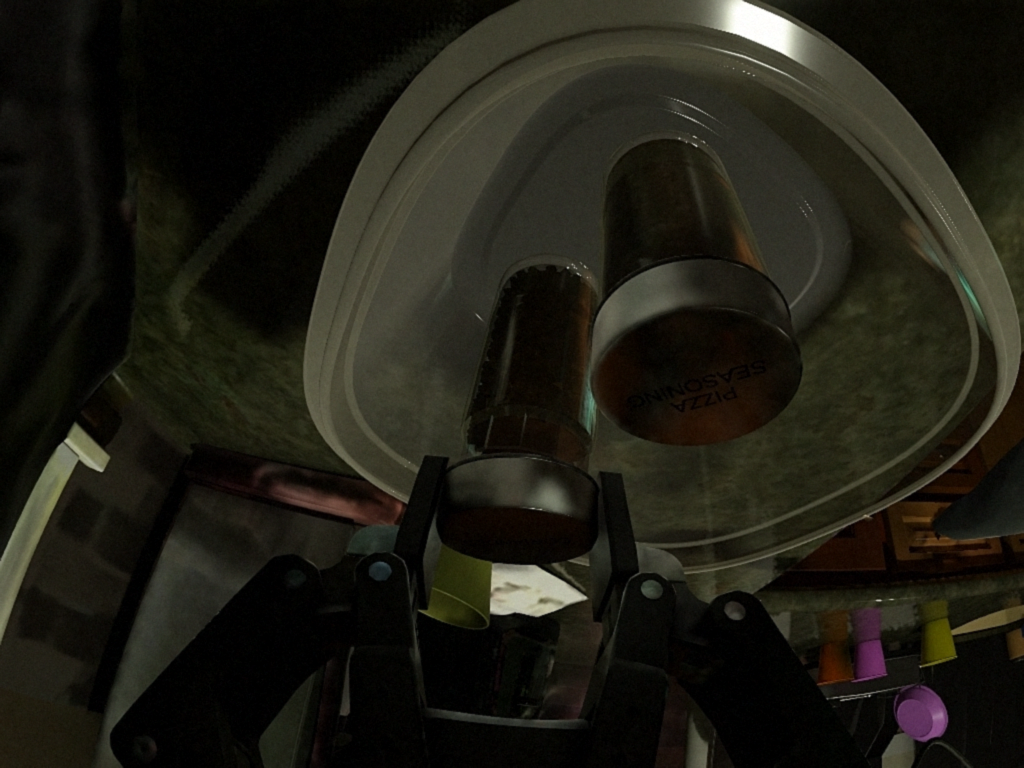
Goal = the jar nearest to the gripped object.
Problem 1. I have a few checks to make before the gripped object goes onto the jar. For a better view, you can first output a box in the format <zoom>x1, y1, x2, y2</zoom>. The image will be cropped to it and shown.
<zoom>370, 310, 660, 600</zoom>
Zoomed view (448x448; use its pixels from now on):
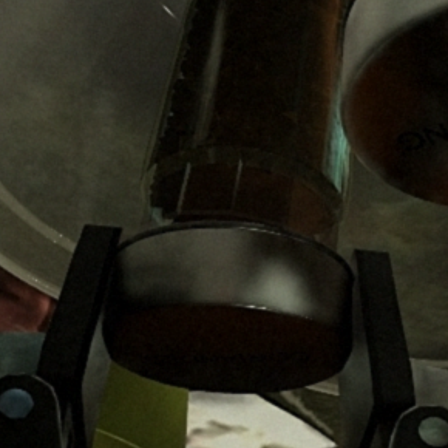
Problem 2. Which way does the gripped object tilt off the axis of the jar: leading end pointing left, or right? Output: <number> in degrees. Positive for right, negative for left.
-5
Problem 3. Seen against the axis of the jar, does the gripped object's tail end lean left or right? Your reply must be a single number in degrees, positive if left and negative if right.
-5
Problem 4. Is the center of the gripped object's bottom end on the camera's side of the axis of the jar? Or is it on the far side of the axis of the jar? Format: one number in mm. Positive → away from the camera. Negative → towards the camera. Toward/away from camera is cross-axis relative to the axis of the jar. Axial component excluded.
-3.3
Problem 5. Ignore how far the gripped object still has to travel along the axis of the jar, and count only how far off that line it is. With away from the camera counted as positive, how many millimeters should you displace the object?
3.3 mm
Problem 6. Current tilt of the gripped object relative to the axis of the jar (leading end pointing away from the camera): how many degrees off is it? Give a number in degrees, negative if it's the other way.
1
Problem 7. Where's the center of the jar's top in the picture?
(232, 264)
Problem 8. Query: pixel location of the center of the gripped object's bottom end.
(229, 282)
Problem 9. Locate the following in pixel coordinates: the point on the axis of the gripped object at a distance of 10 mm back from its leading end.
(225, 333)
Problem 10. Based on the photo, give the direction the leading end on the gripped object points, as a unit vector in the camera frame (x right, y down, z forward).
[0.08, -0.77, 0.63]
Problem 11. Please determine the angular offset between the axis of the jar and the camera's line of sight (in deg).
63°
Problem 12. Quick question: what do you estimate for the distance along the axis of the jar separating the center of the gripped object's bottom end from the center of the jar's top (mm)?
5.4 mm
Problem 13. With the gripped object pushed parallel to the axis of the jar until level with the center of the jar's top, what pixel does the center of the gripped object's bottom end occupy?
(234, 256)
